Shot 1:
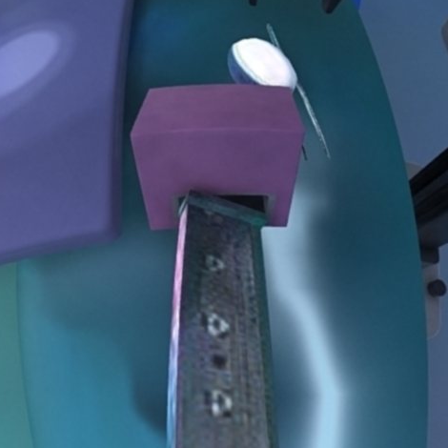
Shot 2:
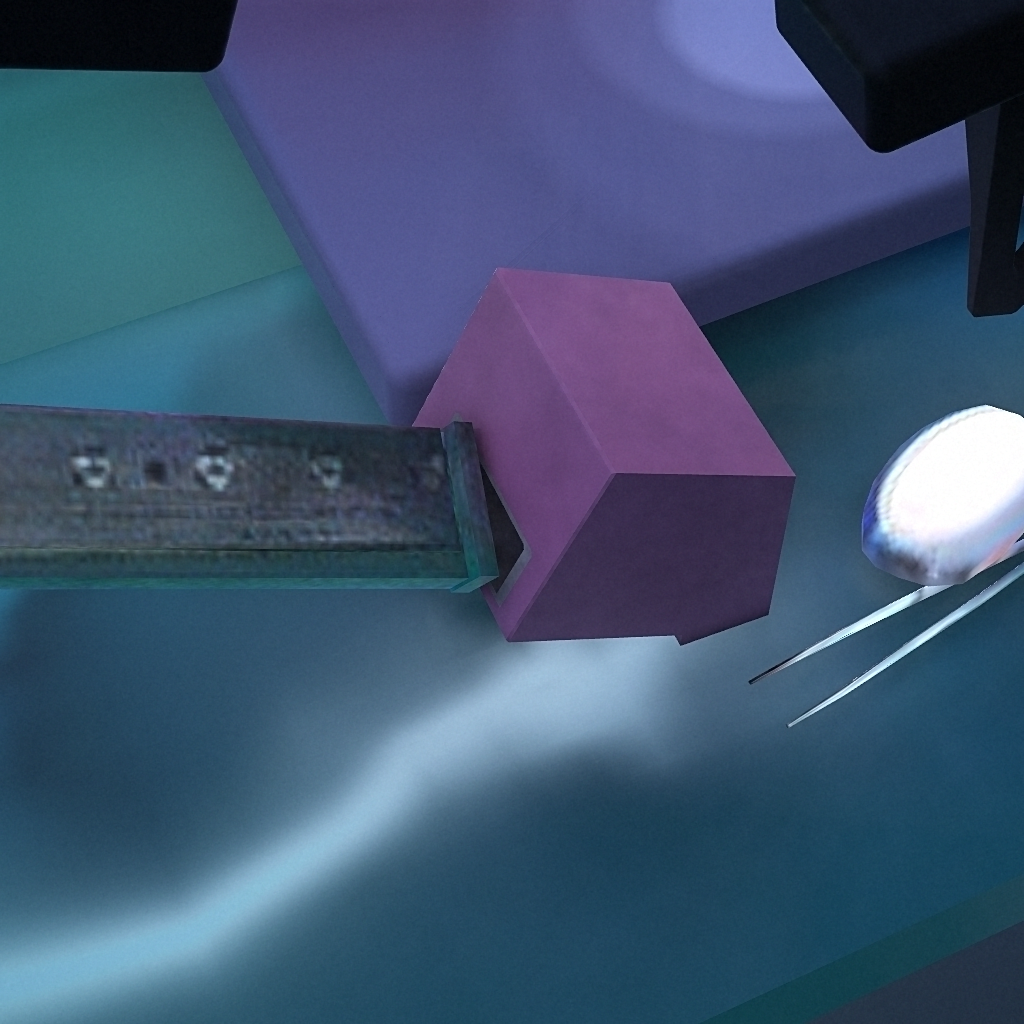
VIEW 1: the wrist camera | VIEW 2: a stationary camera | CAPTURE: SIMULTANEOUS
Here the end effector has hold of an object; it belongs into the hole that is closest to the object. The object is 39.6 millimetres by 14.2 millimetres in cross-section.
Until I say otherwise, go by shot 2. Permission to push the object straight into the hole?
No. Turn the object 24 deg counterclockwise, as seen from its tail end. Then push it straight in.

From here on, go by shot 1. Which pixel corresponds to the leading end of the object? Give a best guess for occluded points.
(223, 210)

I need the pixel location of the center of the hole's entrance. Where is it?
(223, 207)

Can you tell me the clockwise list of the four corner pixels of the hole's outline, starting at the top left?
(178, 196), (268, 195), (265, 220), (181, 221)

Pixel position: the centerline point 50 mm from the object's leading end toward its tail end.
(224, 288)

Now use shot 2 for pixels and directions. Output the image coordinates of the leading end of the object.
(471, 506)

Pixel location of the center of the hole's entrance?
(477, 507)

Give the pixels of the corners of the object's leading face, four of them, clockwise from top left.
(443, 441), (473, 421), (501, 575), (469, 592)

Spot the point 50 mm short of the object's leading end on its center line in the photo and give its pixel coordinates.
(292, 501)

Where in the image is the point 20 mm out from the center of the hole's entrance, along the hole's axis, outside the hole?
(408, 506)

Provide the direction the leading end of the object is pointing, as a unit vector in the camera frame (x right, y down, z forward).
[0.81, 0.02, 0.58]

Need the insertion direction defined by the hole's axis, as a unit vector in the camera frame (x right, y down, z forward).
[0.83, 0.00, 0.56]

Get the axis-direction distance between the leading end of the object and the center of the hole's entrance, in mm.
2.1 mm

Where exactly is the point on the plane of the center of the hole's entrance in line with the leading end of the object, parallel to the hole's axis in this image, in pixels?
(478, 506)

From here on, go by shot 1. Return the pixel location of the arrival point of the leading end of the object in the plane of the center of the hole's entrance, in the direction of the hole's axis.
(223, 207)

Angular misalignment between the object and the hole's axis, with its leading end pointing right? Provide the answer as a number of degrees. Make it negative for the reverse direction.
0

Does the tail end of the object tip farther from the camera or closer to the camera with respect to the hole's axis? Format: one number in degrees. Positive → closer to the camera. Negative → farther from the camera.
2

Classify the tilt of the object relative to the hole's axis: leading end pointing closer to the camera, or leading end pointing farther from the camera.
Farther
